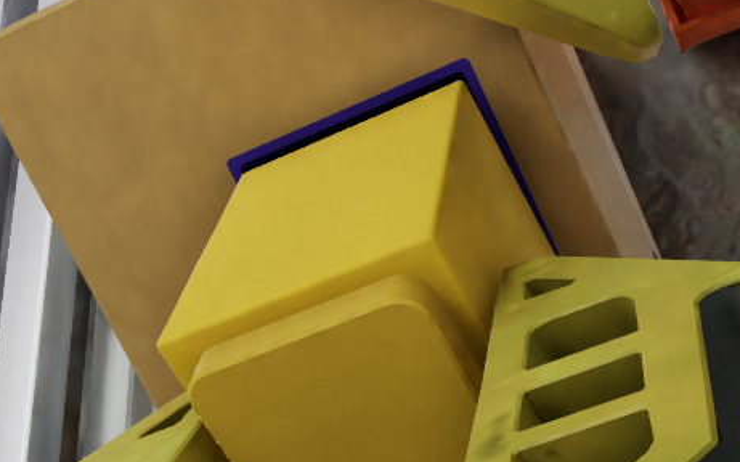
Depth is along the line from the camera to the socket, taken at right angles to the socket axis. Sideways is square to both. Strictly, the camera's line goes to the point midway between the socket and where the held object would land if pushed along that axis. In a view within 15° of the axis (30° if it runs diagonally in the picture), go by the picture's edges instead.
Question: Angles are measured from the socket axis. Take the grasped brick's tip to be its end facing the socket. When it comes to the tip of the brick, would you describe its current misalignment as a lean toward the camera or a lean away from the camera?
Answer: Toward

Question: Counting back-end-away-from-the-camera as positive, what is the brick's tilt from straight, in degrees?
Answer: 7 degrees

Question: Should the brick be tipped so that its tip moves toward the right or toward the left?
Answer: Its tip should move toward the right.

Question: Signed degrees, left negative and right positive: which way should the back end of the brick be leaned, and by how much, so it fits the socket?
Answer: -6°

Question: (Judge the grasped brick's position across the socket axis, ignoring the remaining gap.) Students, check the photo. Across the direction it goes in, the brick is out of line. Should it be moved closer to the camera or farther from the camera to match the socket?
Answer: Farther

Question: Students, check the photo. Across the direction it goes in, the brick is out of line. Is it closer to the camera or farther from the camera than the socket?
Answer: Closer

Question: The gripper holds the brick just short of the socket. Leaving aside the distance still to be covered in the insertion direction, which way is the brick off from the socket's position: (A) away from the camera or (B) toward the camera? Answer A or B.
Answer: B
